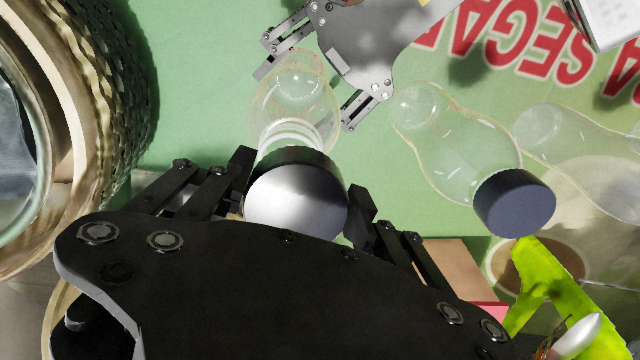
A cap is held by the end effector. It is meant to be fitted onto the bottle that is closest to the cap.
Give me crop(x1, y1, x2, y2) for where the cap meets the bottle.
crop(150, 70, 360, 280)
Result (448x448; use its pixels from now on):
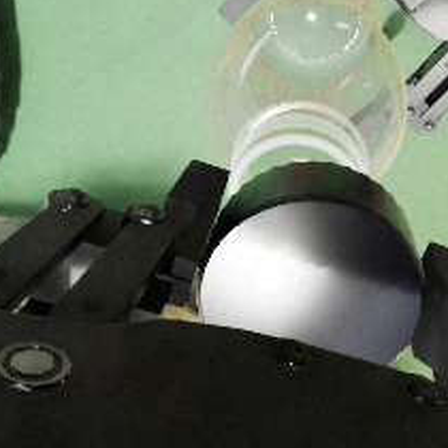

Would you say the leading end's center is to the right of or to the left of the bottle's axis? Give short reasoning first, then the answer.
Leading end at [313, 257], bottle at [297, 201]
Gap along the axis ≈ 31.5 mm
Pushed straight on, it lands at [316, 187]
Its miss has a component of 18.5 px to the right
Scale that way ≈ 4.19 px/mm
Offset = 18.5 / 4.19 = 4.4 mm
So: right

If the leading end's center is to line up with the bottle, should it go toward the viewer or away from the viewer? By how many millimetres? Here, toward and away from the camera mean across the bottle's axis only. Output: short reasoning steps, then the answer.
Leading end at [313, 257], bottle at [297, 201]
Gap along the axis ≈ 31.5 mm
Pushed straight on, it lands at [316, 187]
Its miss has a component of 15.4 px toward the viewer
Scale that way ≈ 3.74 px/mm
Offset = 15.4 / 3.74 = 4.1 mm
So: 4.1 mm away

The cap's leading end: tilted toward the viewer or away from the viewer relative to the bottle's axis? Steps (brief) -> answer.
Leading end at [313, 257]
10 mm back along its center line: [312, 282]
If it were straight, that would be at [311, 286]
The difference has a component of 4.3 px toward the viewer
At about 4.5 px/mm, that's 4.3 / 4.5 = 1.0 mm
Its tail end leans asin(1.0 / 10) = 6° that way, so its leading end points away from the viewer
So: away
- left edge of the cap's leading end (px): [209, 250]
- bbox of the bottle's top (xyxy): [227, 136, 366, 259]
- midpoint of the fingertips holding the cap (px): [320, 247]
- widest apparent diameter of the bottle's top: 140 px
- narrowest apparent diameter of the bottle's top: 122 px
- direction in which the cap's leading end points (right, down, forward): [-0.06, -0.42, 0.91]
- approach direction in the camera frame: [-0.04, -0.50, 0.87]
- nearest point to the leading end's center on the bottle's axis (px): [289, 273]
